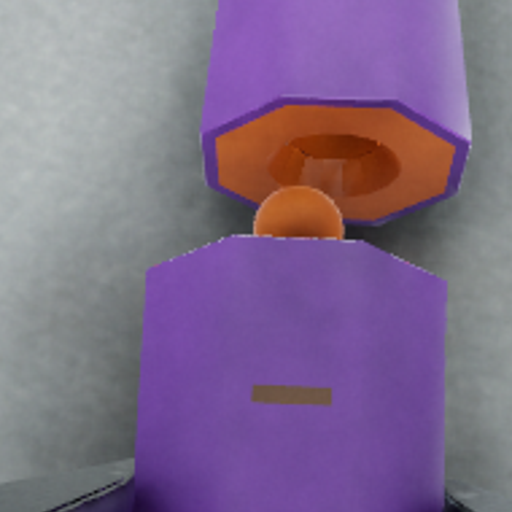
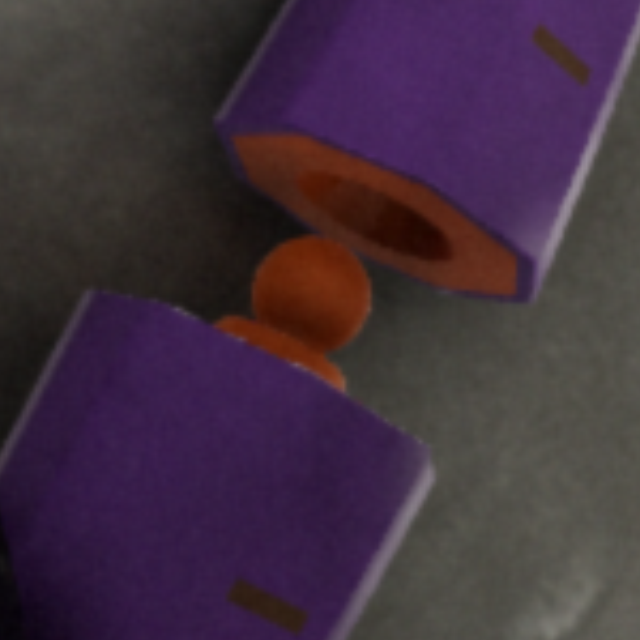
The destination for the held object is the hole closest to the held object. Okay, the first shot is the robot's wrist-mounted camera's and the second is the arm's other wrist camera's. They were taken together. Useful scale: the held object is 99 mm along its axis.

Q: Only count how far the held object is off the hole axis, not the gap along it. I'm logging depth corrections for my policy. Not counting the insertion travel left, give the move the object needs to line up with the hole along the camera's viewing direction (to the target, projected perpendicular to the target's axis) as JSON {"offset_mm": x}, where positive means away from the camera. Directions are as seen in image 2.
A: {"offset_mm": 4.8}
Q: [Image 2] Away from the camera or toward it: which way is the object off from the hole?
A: toward
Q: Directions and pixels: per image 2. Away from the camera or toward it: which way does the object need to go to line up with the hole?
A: away
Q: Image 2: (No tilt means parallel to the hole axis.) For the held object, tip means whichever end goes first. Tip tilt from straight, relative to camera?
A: 2° away from the camera.
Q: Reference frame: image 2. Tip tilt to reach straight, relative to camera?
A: 2° toward the camera.
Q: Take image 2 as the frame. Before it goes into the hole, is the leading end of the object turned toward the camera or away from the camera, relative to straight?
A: away
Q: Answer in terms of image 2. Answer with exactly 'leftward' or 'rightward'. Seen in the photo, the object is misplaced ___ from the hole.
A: leftward
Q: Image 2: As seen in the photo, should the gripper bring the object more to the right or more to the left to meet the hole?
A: It should bring it more to the right.
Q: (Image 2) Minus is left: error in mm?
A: -2.0 mm
